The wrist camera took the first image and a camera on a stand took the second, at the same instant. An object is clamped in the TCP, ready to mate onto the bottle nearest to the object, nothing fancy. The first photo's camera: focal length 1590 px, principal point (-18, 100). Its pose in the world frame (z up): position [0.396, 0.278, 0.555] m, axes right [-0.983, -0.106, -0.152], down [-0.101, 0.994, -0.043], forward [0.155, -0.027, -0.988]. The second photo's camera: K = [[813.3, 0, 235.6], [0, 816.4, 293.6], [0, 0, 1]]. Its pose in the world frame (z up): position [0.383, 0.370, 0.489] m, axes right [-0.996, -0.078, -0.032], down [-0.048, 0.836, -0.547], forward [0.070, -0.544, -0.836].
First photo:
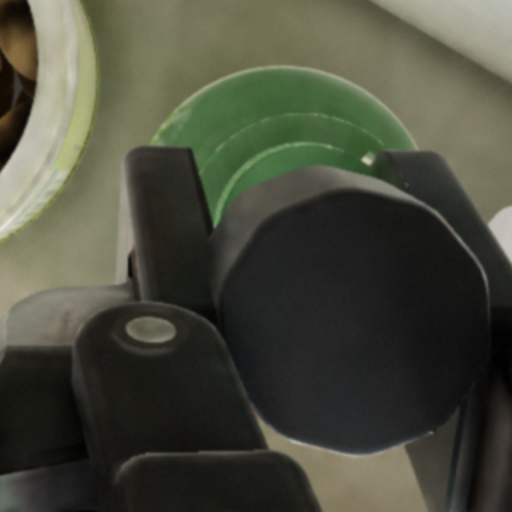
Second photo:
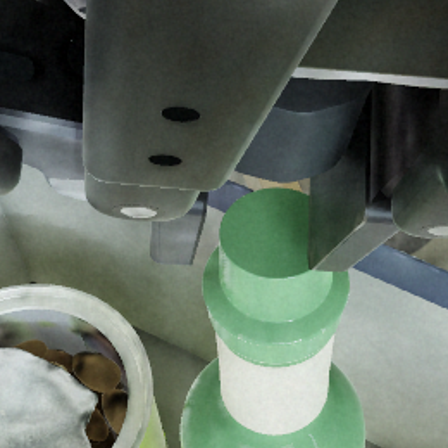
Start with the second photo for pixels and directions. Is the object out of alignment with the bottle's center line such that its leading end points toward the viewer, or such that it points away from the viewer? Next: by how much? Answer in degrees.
8 degrees away
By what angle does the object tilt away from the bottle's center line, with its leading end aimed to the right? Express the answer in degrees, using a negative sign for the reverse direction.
-8
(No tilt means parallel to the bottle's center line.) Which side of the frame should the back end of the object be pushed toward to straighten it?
Left
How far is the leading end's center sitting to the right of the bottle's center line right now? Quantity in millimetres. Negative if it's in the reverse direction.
-0.5
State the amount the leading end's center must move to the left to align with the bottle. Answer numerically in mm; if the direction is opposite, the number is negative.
-0.5
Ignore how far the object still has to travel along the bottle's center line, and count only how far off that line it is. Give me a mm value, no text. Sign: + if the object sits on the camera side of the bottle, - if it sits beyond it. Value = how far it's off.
3.5
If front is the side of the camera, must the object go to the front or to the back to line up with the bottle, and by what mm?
To the back, 3.5 mm.
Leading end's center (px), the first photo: (319, 288)
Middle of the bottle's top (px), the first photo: (310, 236)
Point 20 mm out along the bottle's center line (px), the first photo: (320, 244)
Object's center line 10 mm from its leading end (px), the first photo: (342, 313)
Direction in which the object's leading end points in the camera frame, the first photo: [0.02, -0.10, 0.99]
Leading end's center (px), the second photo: (274, 115)
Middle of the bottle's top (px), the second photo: (276, 231)
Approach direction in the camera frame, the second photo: [0.03, 0.55, 0.84]
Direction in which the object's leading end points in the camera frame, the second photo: [-0.10, 0.42, 0.90]
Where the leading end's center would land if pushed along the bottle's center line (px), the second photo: (273, 247)
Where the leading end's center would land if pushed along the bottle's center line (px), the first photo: (303, 267)
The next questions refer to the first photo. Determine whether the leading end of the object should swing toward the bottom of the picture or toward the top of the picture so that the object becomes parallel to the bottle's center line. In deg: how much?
8 degrees down
